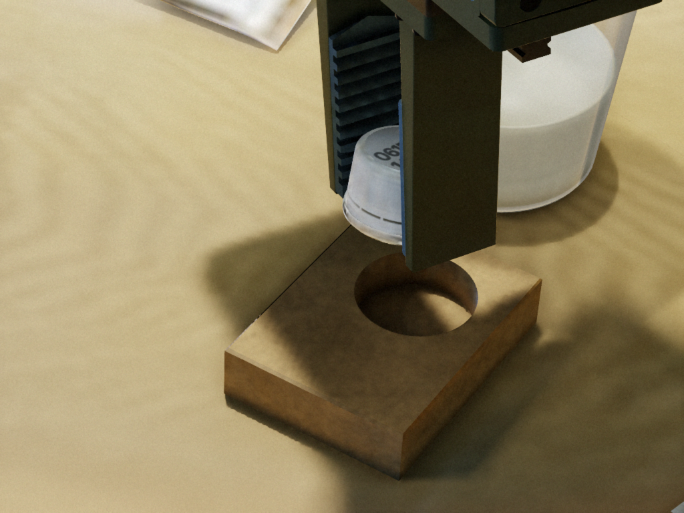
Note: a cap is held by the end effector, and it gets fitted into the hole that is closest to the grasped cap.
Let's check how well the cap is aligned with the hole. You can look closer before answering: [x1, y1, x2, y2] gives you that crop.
[260, 150, 520, 410]
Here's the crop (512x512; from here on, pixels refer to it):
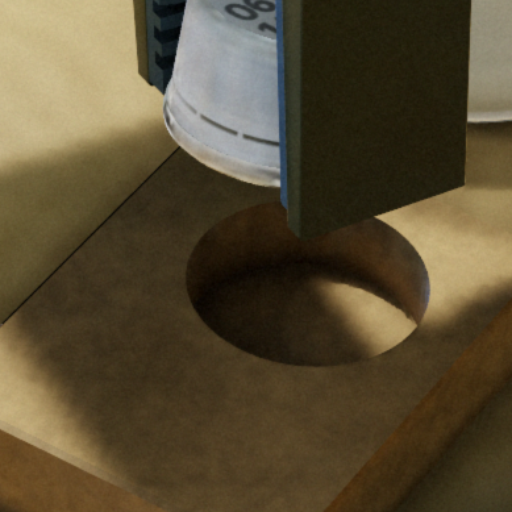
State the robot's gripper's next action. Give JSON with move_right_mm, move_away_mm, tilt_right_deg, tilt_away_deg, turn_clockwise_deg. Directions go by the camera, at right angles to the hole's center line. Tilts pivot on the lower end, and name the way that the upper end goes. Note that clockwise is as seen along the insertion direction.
{"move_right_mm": 4.7, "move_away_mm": 3.8, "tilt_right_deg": -3, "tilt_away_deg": -12, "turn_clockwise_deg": 0}
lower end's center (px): [284, 131]
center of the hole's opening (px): [307, 281]
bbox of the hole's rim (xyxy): [185, 200, 429, 366]
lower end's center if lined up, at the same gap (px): [322, 115]
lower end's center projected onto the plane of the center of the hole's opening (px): [271, 297]
